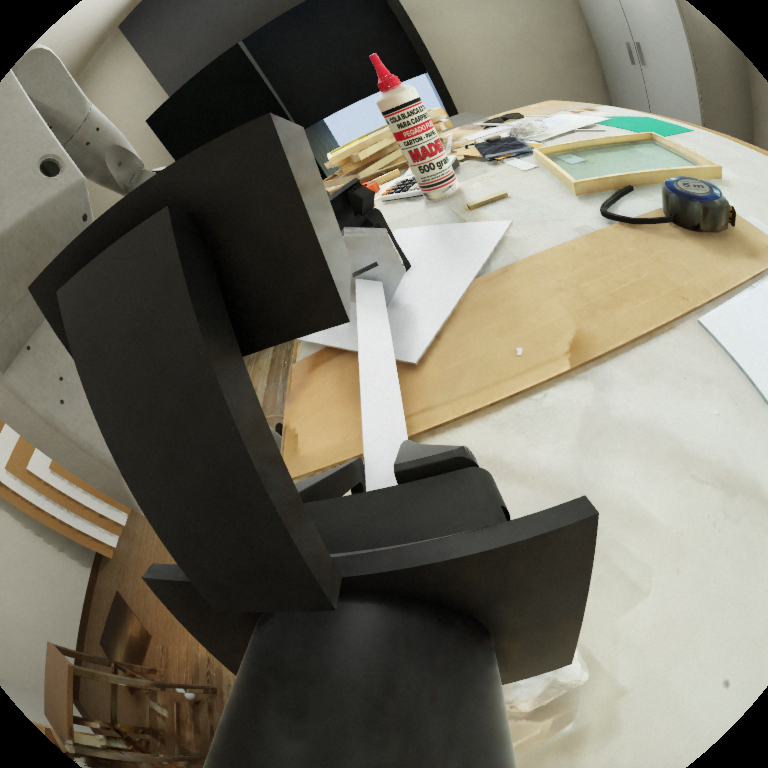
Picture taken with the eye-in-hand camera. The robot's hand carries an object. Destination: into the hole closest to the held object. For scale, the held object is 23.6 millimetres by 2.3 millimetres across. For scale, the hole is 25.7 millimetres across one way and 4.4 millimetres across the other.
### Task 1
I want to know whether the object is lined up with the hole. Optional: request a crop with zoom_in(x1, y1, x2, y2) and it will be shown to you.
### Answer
zoom_in(310, 240, 420, 350)
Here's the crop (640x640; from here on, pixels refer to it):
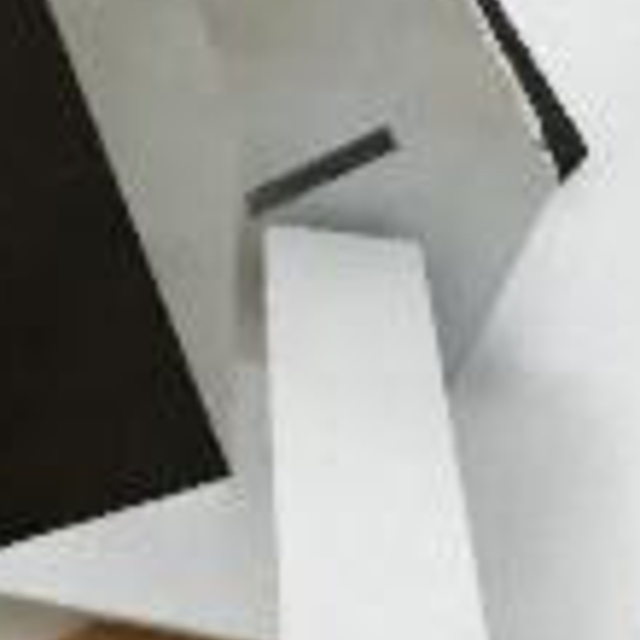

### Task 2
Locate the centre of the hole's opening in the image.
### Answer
[316, 173]

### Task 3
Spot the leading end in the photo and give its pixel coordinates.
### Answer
[341, 240]

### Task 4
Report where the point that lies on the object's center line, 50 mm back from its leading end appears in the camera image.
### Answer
[360, 420]

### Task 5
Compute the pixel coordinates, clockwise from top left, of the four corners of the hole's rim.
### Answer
[234, 199], [386, 125], [399, 148], [248, 221]

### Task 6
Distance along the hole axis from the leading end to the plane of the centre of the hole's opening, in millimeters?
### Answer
3.2 mm

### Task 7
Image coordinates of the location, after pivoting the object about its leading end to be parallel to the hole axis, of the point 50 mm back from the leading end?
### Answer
[366, 416]

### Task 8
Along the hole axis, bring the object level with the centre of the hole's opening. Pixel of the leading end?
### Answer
[340, 230]

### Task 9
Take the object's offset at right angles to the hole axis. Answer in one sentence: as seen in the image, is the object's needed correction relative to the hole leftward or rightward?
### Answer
Its needed correction is leftward.

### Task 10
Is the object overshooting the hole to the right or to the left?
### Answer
right

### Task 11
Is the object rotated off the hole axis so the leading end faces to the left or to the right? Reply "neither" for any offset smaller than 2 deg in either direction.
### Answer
neither

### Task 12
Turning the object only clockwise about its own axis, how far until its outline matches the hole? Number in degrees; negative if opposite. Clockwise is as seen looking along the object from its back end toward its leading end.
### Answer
-36

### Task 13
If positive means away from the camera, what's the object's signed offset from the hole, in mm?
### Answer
+10.3 mm

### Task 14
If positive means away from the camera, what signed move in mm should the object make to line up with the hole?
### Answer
-10.3 mm

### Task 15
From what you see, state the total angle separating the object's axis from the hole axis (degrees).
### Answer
1 deg
